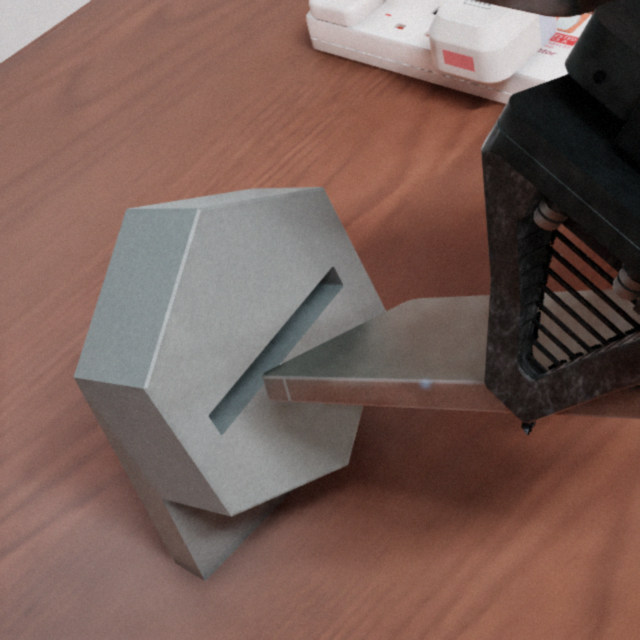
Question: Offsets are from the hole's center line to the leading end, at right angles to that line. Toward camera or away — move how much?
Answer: 3 mm toward the camera.
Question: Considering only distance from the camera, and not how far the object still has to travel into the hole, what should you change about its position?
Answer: Move it closer to the camera
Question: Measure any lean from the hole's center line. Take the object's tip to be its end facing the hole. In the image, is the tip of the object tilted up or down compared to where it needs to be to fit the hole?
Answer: down
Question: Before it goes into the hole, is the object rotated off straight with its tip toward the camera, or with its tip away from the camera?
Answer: It's rotated with its tip away from the camera.
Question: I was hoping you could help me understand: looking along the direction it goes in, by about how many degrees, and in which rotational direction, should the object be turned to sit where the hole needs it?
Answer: 22° counterclockwise
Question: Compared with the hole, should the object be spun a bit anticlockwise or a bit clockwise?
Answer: anticlockwise
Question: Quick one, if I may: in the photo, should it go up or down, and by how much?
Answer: Down, 2 mm
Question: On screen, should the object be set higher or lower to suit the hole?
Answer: lower
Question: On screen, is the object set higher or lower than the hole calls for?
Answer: higher
